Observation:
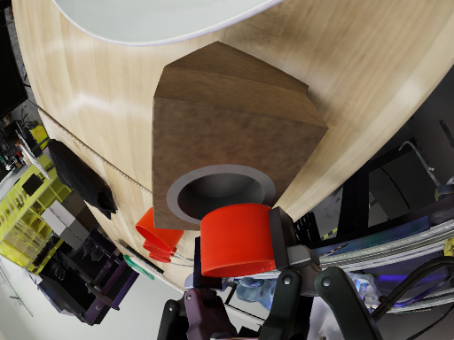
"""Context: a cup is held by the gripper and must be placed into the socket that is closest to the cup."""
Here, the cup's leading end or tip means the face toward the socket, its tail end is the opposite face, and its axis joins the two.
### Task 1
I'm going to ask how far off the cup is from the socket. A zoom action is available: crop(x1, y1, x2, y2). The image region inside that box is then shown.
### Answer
crop(120, 160, 290, 330)
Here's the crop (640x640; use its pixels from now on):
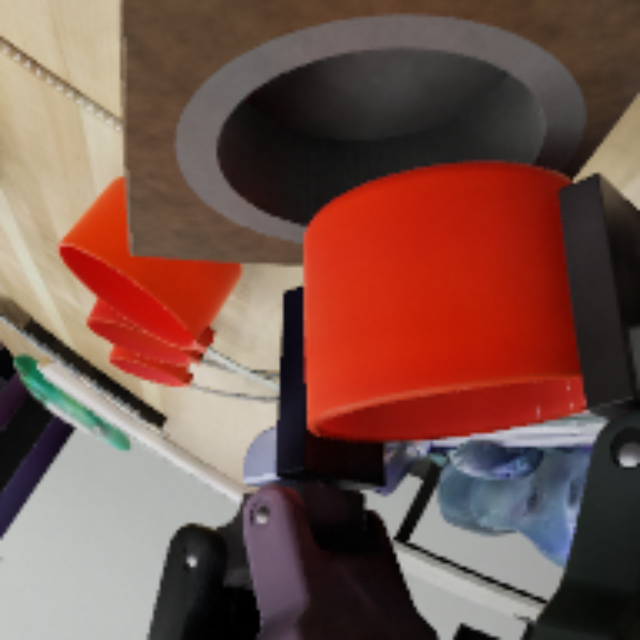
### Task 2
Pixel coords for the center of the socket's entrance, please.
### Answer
(382, 155)
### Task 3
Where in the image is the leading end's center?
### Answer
(445, 220)
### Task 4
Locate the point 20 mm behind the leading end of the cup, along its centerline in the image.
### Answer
(460, 328)
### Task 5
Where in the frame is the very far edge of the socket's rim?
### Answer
(396, 230)
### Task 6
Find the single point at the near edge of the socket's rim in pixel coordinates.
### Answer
(364, 50)
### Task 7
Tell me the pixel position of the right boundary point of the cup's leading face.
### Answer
(581, 201)
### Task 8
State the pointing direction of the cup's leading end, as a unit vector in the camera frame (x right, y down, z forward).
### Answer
[-0.10, -0.81, 0.58]
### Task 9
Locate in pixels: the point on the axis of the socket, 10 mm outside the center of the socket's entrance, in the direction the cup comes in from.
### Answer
(388, 208)
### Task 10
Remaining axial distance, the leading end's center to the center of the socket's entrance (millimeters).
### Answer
4.4 mm
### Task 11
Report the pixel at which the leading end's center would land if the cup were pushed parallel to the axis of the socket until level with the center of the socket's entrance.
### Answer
(442, 199)
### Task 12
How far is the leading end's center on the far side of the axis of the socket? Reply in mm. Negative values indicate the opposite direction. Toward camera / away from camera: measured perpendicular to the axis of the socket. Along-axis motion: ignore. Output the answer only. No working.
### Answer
17.2
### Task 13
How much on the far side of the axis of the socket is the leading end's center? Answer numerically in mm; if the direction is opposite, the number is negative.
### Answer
17.2
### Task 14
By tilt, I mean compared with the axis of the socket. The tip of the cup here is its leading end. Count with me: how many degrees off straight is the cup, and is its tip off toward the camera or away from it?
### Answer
5 degrees, toward the camera.
